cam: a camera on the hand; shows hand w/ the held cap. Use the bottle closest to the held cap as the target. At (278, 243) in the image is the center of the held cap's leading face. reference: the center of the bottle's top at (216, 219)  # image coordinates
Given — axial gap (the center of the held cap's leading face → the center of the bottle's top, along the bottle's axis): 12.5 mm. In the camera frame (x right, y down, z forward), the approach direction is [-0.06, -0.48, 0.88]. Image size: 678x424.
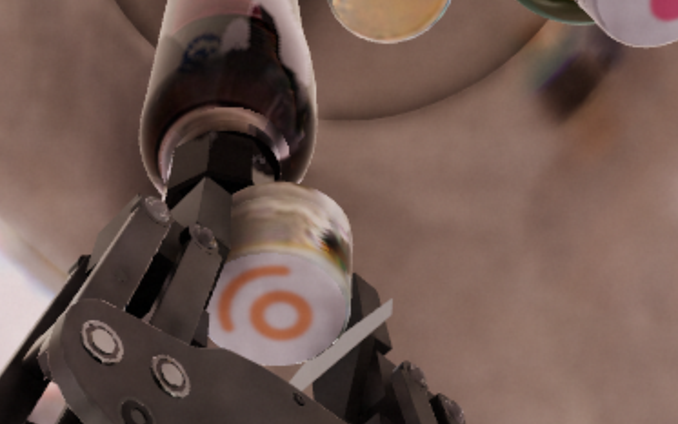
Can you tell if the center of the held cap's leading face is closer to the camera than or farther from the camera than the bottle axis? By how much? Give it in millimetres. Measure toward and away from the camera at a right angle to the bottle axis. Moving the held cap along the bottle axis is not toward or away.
3.0 mm closer
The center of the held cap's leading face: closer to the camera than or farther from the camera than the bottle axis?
Closer
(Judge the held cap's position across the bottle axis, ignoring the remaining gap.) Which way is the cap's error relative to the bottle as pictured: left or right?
Right
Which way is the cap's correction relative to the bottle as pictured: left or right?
Left
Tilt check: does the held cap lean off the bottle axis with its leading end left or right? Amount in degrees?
4° right
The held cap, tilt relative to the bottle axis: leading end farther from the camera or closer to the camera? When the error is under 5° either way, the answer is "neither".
neither
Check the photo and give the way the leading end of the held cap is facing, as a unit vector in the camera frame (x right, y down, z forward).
[0.00, -0.46, 0.89]
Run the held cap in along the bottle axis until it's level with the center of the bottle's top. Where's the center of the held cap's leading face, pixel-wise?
(277, 209)
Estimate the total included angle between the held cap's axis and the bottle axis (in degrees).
4
